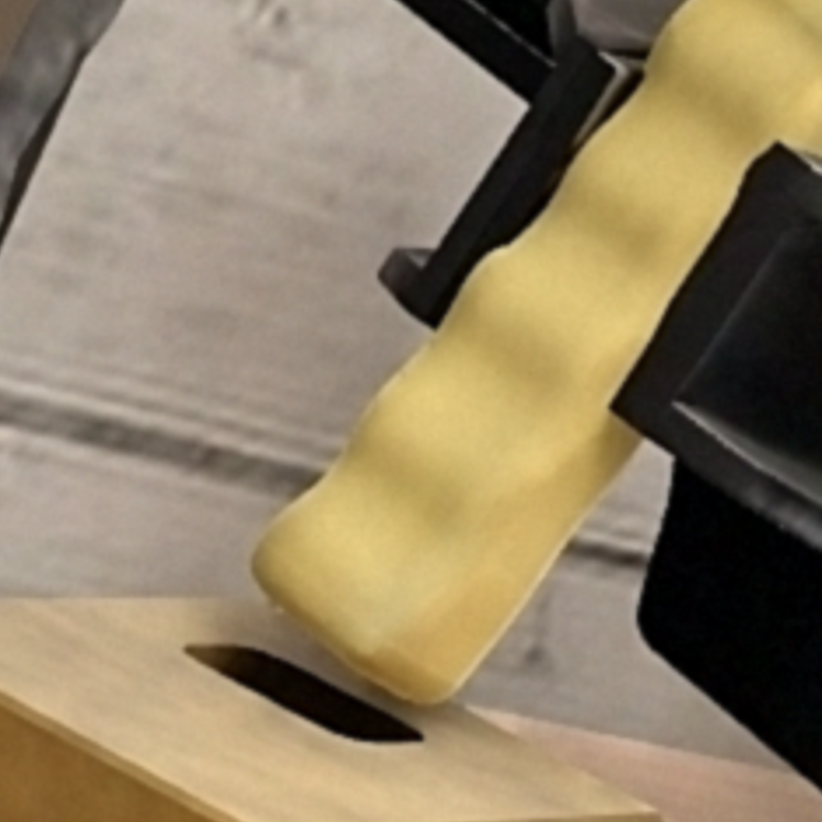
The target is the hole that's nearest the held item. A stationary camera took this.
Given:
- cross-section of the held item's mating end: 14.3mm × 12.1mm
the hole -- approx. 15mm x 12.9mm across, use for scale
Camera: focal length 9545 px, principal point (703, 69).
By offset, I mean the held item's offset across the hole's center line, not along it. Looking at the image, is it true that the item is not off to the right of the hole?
No
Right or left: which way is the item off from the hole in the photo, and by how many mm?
Right, 0.6 mm
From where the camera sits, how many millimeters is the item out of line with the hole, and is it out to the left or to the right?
0.6 mm, to the right
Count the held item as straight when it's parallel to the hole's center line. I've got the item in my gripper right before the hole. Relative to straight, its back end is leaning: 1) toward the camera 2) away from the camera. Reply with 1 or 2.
2
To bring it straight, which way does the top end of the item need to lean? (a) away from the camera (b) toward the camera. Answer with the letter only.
b
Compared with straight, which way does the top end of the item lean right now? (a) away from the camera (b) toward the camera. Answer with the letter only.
a
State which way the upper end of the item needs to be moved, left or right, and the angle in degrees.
Left, 14 degrees
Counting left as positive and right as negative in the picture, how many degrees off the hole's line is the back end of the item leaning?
-14°
